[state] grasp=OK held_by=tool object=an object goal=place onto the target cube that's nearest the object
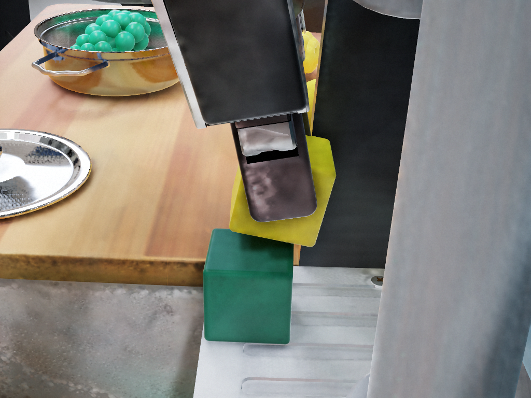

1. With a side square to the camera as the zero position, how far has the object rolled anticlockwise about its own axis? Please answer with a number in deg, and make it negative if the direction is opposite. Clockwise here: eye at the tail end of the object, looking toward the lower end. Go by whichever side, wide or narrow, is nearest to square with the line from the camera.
7
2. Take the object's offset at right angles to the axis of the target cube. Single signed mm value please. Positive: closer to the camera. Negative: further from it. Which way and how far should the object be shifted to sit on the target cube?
11.9
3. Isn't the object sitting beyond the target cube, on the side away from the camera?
Yes
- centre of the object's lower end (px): (271, 220)
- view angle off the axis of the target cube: 58°
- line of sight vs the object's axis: 62°
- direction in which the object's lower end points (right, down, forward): [-0.22, 0.87, 0.45]
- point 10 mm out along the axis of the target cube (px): (251, 223)
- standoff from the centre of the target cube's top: 5.0 mm
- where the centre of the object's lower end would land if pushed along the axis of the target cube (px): (270, 232)
